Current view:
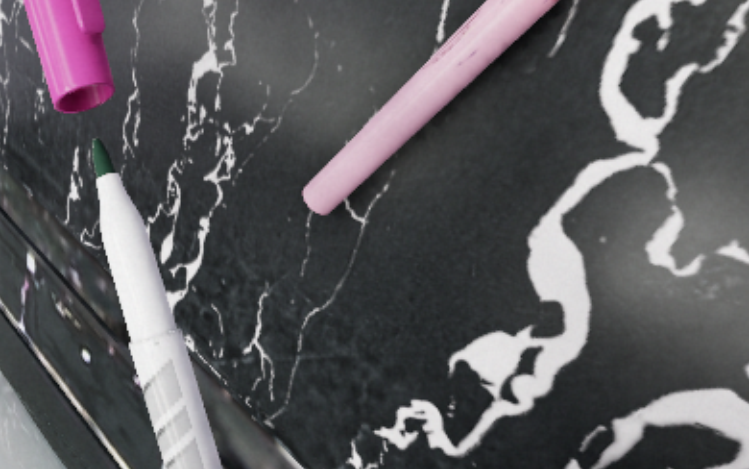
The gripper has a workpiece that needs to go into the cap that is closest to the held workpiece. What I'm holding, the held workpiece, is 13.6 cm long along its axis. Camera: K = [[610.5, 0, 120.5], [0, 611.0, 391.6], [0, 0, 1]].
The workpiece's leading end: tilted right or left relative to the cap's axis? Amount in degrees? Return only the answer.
Left, 1°
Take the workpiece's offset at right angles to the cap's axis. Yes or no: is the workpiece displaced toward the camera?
No
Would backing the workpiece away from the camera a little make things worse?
Yes
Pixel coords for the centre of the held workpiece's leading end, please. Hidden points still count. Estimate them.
x=95, y=138
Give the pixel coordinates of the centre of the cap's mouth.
x=84, y=98
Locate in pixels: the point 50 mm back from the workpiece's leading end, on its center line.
x=176, y=408
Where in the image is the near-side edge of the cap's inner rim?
x=81, y=87
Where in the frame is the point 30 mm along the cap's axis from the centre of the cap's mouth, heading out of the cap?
x=131, y=271
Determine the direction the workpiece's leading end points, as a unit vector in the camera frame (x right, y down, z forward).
[-0.29, -0.95, -0.10]
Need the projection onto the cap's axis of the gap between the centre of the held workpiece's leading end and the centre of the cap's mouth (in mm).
6 mm
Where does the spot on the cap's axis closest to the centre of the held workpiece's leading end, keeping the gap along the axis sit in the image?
x=93, y=132
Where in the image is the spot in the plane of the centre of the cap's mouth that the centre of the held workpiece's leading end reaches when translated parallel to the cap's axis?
x=86, y=106
